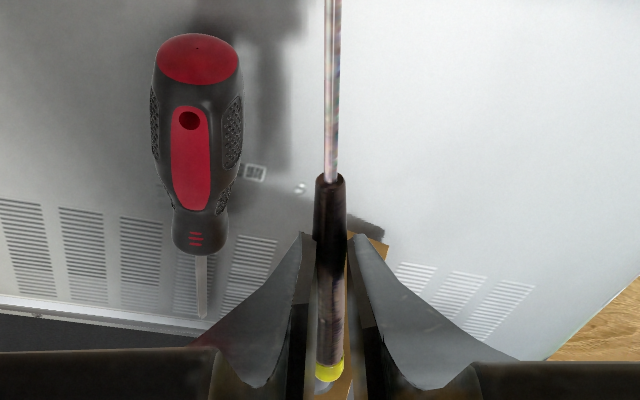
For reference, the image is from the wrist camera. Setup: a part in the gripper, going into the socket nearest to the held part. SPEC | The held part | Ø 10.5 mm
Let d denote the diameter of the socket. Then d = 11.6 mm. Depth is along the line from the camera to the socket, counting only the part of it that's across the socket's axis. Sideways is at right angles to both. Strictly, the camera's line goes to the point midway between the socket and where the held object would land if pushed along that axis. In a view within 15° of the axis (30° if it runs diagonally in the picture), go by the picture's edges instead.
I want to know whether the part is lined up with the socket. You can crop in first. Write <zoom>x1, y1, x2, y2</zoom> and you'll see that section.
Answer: <zoom>270, 290, 380, 400</zoom>
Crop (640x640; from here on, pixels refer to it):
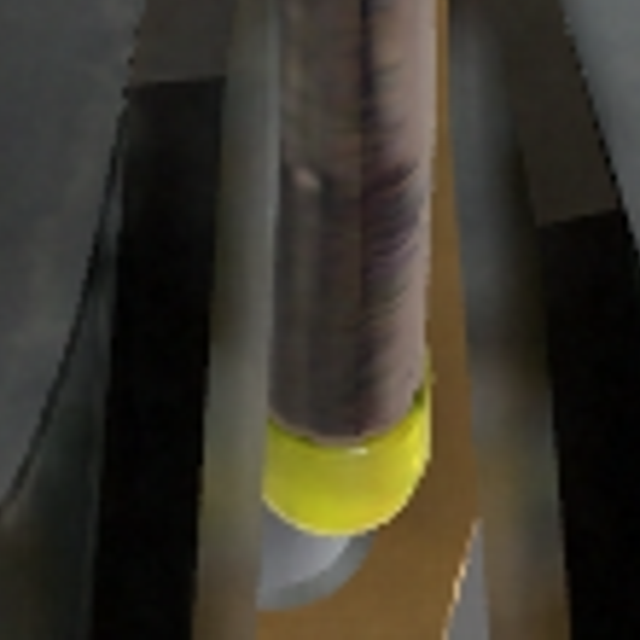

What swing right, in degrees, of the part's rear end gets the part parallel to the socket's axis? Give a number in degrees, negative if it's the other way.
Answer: 12

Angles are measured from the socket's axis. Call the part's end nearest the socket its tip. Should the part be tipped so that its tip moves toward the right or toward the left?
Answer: Its tip should move toward the left.

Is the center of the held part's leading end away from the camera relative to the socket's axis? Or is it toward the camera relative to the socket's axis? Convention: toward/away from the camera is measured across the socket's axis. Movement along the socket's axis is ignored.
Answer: Toward

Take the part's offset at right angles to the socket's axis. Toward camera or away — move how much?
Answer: 1 mm away from the camera.

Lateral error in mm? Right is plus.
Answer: 3 mm

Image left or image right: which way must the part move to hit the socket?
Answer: Image left

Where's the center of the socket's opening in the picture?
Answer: [261, 492]

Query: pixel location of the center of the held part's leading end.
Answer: [335, 464]

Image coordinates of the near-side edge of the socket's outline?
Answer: [222, 576]

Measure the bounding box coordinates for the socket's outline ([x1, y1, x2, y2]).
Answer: [164, 401, 356, 587]

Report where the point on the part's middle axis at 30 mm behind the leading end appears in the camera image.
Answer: [340, 171]

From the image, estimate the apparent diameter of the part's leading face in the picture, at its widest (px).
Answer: 174 px

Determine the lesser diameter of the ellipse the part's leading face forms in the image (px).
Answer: 159 px

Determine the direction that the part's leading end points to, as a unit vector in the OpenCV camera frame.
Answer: [0.00, 0.70, 0.71]

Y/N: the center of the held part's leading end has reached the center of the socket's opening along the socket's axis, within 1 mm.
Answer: No

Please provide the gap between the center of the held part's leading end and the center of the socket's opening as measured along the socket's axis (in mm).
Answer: 9 mm

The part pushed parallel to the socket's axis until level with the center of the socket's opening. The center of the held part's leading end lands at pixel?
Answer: [302, 534]

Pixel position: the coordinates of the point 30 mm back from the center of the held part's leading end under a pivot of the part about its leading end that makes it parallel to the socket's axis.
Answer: [461, 195]

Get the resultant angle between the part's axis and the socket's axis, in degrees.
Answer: 12°
